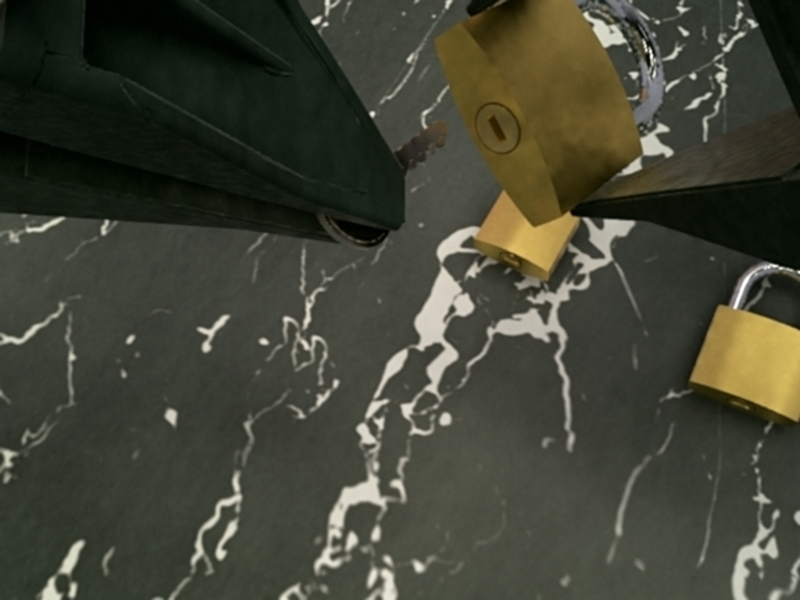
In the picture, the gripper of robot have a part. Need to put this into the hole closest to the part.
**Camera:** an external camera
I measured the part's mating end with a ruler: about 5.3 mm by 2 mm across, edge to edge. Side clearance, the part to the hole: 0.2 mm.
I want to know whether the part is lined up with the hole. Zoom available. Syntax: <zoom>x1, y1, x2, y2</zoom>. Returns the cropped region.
<zoom>340, 0, 530, 190</zoom>
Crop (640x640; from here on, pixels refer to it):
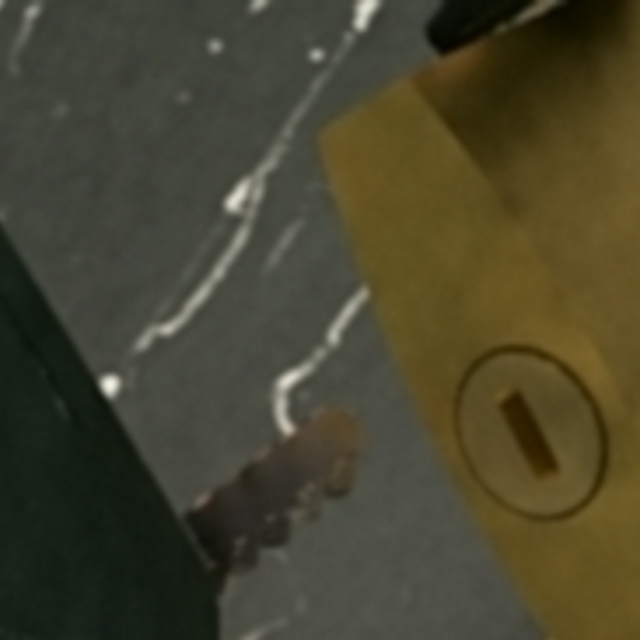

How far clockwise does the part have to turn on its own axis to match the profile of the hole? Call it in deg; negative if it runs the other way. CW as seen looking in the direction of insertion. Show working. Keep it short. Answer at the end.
Across its leading end, its midline runs from (335, 402) to (366, 448)
Matched to the hole, that would run from (336, 401) to (365, 448)
So it's rolled about 2° counterclockwise
So: 2

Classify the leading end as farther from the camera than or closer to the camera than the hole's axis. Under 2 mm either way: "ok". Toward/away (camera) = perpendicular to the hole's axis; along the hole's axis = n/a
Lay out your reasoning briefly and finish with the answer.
Leading end at (351, 425), hole at (528, 435)
Gap along the axis ≈ 10.8 mm
Pushed straight in, it lands at (447, 367)
Its miss has a component of 36.1 px farther from the camera
Scale that way ≈ 11.87 px/mm
Offset = 36.1 / 11.87 = 3.0 mm
So: farther

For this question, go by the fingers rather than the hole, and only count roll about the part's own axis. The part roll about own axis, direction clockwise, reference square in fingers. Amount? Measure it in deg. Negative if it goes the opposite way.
-5
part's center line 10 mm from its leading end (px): (262, 495)
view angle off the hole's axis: 40°
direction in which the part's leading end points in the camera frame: [0.57, -0.54, 0.62]
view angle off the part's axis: 43°
